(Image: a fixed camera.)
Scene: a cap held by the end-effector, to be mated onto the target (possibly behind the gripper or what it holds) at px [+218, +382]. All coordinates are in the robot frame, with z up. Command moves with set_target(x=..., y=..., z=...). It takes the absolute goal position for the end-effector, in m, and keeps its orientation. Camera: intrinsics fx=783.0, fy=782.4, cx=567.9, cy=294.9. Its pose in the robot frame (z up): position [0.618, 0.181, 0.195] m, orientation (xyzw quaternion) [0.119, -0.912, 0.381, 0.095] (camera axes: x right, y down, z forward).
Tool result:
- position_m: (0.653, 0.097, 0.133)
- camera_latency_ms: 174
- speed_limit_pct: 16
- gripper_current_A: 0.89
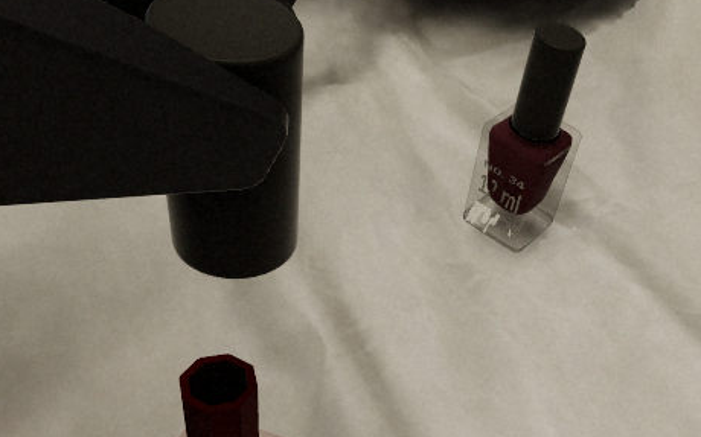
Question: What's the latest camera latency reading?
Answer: 174 ms
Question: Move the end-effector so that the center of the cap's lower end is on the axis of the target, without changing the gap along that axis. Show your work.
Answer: Now at (0.653, 0.097, 0.133)
Move by (0.003, 0.003, 0.000)
x: 0.653 + 0.003 = 0.656
y: 0.097 + 0.003 = 0.100
z: 0.133 + 0.000 = 0.133
Answer: set_target(x=0.656, y=0.100, z=0.133)
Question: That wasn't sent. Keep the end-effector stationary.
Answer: set_target(x=0.653, y=0.097, z=0.133)
